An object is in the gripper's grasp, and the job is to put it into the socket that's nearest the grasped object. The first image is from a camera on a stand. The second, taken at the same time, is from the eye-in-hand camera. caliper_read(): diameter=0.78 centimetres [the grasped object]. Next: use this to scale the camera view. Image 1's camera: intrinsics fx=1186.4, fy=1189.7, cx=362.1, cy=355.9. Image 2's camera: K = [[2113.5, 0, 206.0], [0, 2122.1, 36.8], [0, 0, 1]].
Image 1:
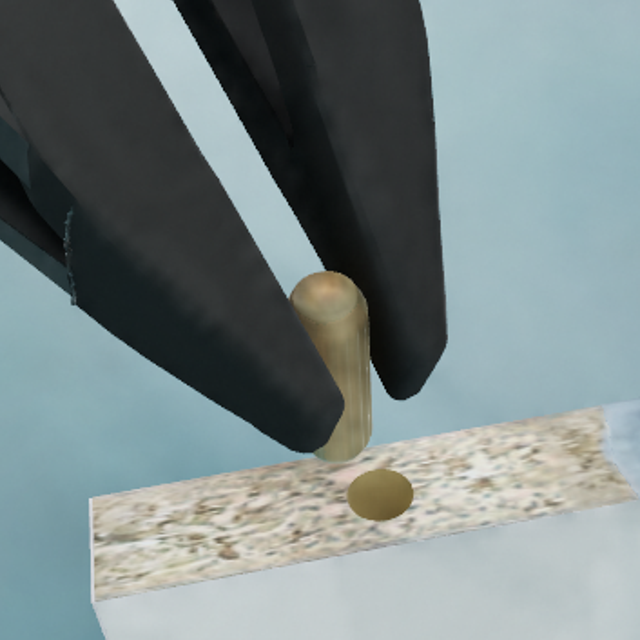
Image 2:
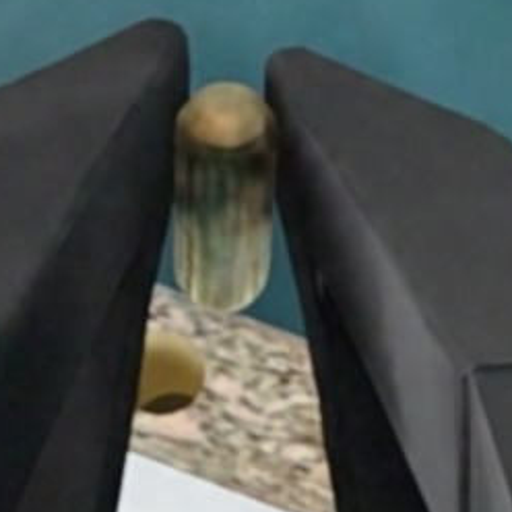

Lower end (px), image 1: (337, 440)
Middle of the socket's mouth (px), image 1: (380, 495)
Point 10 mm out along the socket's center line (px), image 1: (376, 439)
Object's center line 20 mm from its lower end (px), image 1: (328, 327)
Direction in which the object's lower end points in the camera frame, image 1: [0.03, 0.59, 0.81]
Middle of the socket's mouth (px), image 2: (161, 373)
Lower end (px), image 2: (221, 282)
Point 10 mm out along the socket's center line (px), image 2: (152, 334)
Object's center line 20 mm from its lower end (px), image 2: (225, 148)
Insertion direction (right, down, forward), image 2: [0.06, 0.47, 0.88]
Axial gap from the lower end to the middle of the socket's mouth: 16.1 mm
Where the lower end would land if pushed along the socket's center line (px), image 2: (230, 347)
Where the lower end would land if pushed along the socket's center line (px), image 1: (346, 531)
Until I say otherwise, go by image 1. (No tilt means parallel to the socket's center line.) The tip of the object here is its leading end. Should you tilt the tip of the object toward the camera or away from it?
toward
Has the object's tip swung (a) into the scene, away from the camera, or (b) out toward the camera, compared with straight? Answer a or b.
a
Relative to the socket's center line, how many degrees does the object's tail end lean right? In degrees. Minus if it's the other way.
+0.8
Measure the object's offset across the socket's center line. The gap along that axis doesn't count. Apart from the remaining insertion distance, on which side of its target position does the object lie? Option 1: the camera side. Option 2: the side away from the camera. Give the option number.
1
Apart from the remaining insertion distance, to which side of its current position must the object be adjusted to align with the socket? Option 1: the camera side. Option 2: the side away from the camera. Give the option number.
2
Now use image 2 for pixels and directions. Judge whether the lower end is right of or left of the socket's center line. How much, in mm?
Right, 6.6 mm
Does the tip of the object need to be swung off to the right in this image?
Yes.
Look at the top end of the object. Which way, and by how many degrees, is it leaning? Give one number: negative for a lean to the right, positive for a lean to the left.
-5.5°
